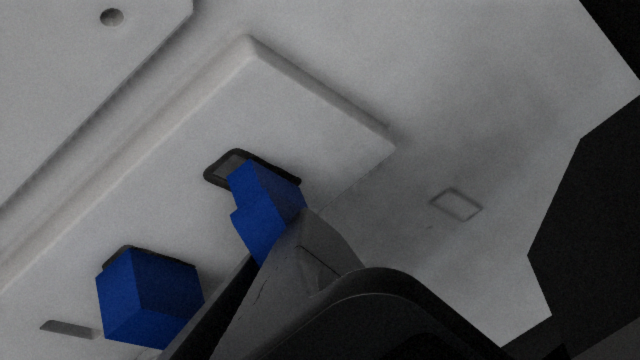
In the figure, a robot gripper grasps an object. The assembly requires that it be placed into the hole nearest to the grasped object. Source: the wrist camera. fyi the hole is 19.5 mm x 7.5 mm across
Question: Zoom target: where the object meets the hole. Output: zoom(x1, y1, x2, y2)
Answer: zoom(170, 100, 330, 260)
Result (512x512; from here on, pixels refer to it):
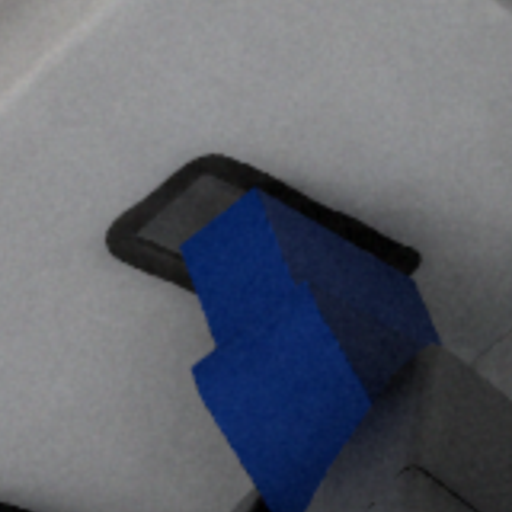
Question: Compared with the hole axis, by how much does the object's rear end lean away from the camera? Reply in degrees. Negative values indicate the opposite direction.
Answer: 2
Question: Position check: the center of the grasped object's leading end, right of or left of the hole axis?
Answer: right
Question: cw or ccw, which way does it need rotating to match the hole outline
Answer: ccw
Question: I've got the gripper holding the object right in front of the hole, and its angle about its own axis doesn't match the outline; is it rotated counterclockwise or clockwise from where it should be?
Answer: It's rotated 5° clockwise from where it should be.
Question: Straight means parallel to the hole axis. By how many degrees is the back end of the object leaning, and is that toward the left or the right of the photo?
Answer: 2°, toward the right.
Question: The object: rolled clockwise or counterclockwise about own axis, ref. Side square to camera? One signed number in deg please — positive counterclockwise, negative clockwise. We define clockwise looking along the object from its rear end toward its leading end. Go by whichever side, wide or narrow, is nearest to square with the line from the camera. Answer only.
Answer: 25
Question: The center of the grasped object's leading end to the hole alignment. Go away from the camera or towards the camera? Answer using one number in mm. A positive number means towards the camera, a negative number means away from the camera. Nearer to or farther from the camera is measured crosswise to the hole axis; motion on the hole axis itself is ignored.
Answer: -0.6
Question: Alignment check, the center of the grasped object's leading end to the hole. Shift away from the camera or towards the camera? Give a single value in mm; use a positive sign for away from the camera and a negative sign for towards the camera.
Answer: 0.6
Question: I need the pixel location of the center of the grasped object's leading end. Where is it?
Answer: (301, 264)
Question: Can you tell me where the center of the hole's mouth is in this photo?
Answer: (267, 252)
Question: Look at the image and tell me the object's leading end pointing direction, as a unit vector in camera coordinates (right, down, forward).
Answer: [-0.35, -0.75, 0.57]
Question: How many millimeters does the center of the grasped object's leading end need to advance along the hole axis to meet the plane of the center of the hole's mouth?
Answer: 2.4 mm
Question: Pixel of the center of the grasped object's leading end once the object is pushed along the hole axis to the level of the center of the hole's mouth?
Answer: (291, 238)
